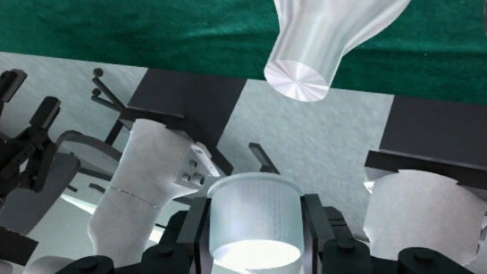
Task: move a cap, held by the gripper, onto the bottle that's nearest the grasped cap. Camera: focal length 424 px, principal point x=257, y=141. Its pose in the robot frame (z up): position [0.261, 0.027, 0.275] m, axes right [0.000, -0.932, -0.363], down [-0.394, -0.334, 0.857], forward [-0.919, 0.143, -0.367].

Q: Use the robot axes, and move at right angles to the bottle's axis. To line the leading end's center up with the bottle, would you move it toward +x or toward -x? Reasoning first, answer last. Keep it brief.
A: Move to the right ≈ -2.3 mm, along [-0.11, -0.99, 0.00]
Move further from the camera ≈ -6.9 mm, along [-0.99, 0.11, 0.00]
x: -2.3 × -0.11 + -6.9 × -0.99 = 7.1 mm
Answer: +x
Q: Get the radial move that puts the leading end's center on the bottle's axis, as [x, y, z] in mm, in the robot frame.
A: [7.2, 1.5, 0.0]
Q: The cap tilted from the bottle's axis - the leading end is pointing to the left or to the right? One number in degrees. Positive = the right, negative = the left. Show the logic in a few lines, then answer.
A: Leading end at x=255, y=195
20 mm back along its center line: x=256, y=249
If it were straight, that would be at x=234, y=248
The difference has a component of 20.5 px to the right
At about 2.96 px/mm, that's 20.5 / 2.96 = 6.9 mm
Its back end leans asin(6.9 / 20) = 20° that way, so its leading end points to the left
Answer: -20
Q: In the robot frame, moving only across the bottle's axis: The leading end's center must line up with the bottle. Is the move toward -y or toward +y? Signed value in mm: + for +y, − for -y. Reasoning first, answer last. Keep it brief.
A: Move to the right ≈ -2.3 mm, along [-0.11, -0.99, 0.00]
Move further from the camera ≈ -6.9 mm, along [-0.99, 0.11, 0.00]
y: -2.3 × -0.99 + -6.9 × 0.11 = 1.5 mm
Answer: 1.5
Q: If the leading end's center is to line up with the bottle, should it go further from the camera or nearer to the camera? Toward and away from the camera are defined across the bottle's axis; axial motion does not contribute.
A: Nearer
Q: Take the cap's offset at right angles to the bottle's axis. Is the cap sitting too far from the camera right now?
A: Yes
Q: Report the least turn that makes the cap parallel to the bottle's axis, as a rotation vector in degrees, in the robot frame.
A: [-22, -11, 0]
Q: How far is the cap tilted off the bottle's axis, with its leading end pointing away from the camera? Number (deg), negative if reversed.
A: 14
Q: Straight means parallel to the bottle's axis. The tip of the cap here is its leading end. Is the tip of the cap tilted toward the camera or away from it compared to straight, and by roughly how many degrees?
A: Away from the camera, 14°
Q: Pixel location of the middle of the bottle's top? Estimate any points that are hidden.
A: x=295, y=82
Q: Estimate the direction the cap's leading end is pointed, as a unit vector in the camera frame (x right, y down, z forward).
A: [-0.01, -0.83, 0.56]
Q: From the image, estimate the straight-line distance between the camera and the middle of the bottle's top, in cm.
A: 16.5 cm
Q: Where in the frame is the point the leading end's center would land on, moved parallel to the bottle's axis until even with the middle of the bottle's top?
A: x=297, y=92
